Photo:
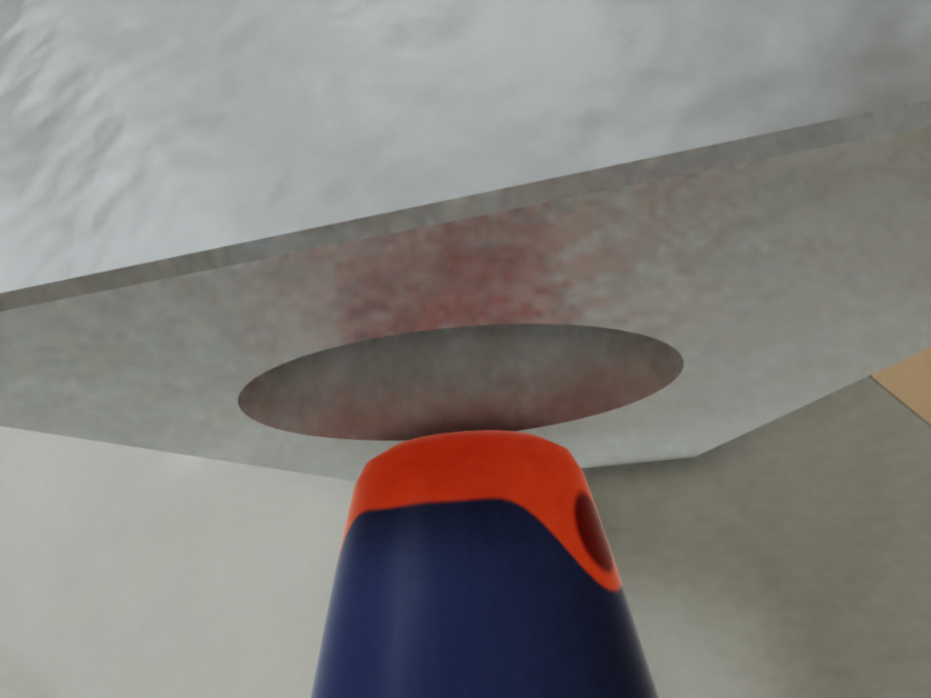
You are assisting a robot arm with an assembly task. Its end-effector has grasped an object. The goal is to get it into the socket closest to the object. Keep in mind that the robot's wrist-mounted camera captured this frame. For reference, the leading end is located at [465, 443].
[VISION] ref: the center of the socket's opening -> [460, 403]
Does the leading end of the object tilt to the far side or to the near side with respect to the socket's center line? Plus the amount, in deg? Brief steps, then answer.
If it were straight, the object would be seen about 81° from end-on
It's seen about 77° from end-on
Its tail end leans 81 - 77 = 4° to the near side, so its leading end points to the far side
So: 4° to the far side
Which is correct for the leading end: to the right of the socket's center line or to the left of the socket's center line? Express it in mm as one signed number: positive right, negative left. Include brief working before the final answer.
Leading end at [465, 443], socket at [460, 403]
Gap along the axis ≈ 2.1 mm
Pushed straight in, it lands at [464, 426]
Its miss has a component of 2.0 px right
Scale that way ≈ 8.58 px/mm
Offset = 2.0 / 8.58 = 0.2 mm
So: 0.2
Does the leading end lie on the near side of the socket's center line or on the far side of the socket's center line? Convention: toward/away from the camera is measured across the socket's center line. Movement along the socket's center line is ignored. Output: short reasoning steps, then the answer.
Leading end at [465, 443], socket at [460, 403]
Gap along the axis ≈ 2.1 mm
Pushed straight in, it lands at [464, 426]
Its miss has a component of 23.1 px to the far side
Scale that way ≈ 1.87 px/mm
Offset = 23.1 / 1.87 = 12.4 mm
So: Far side
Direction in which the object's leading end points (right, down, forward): [-0.06, -0.91, 0.42]
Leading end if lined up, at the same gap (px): [462, 423]
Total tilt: 4°
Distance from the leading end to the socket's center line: 12.4 mm
